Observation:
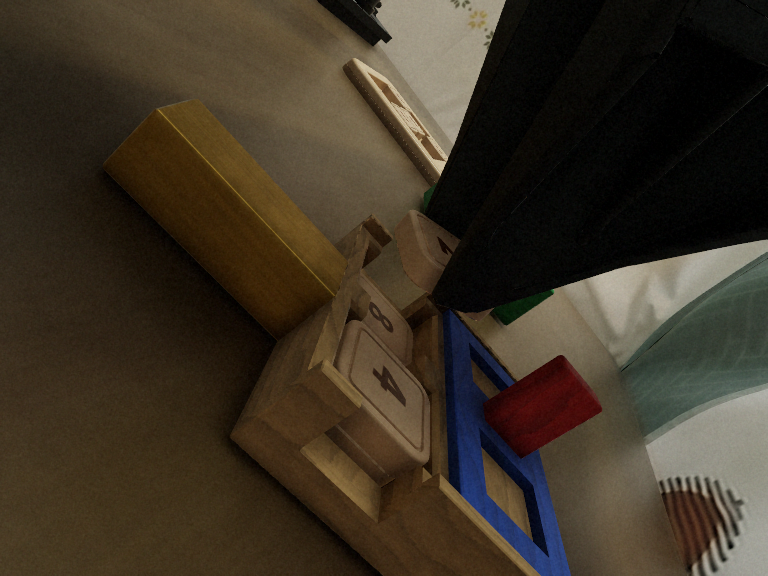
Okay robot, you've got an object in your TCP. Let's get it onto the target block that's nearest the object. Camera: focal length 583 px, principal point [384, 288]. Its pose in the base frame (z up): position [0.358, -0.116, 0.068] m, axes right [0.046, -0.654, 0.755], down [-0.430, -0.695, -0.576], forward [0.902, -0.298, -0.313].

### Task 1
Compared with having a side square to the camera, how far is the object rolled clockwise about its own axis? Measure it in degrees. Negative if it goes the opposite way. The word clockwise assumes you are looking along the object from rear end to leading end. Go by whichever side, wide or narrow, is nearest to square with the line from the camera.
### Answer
-32
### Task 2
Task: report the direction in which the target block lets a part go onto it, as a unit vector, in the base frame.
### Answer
[0.00, 0.00, -1.00]
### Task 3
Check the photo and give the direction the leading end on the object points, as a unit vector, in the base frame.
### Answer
[0.05, -0.18, -0.98]
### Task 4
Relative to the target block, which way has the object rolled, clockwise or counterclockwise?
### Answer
counterclockwise
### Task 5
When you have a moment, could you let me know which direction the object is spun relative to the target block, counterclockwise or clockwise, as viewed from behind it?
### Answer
Counterclockwise
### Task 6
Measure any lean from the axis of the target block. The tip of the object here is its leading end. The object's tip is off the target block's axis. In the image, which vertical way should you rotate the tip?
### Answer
Up
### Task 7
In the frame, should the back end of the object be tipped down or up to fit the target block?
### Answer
down
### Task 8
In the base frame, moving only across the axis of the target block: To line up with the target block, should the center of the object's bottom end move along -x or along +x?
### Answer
-x
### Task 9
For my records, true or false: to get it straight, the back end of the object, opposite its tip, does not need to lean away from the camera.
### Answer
False
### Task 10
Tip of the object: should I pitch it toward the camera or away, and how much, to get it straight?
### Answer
Toward, 6°
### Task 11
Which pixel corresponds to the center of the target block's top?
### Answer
[381, 317]
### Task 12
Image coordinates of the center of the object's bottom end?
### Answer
[436, 273]
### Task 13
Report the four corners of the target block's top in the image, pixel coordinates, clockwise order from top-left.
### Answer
[354, 262], [414, 329], [412, 378], [340, 303]
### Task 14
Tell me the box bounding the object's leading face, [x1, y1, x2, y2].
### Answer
[390, 222, 485, 328]
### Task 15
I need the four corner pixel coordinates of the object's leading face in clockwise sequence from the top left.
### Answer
[390, 222], [462, 268], [485, 328], [404, 279]
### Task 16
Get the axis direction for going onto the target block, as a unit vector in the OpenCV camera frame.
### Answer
[-0.76, 0.58, 0.31]
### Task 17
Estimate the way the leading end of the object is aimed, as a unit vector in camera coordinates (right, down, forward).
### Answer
[-0.62, 0.67, 0.41]
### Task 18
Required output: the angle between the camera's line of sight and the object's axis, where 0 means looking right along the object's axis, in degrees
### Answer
71 deg
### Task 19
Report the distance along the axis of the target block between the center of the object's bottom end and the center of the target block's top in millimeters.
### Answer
20 mm
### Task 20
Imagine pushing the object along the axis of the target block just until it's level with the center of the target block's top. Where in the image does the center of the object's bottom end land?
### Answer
[381, 314]
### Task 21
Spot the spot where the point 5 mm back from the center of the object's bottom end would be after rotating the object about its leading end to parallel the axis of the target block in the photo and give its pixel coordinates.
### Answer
[450, 262]
